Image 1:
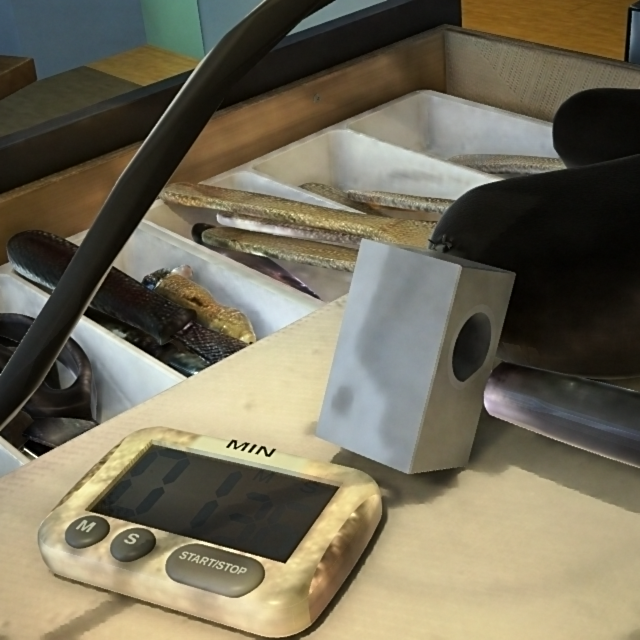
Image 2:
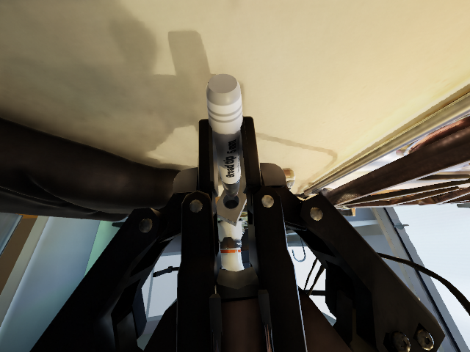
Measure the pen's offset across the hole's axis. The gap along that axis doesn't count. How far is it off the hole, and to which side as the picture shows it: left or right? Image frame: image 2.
1.7 mm to the right
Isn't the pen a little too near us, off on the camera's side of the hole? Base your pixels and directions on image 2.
No
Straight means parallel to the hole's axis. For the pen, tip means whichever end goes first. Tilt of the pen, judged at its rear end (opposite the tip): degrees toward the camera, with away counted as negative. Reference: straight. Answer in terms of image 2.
2°
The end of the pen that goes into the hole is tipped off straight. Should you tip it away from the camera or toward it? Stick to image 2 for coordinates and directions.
toward
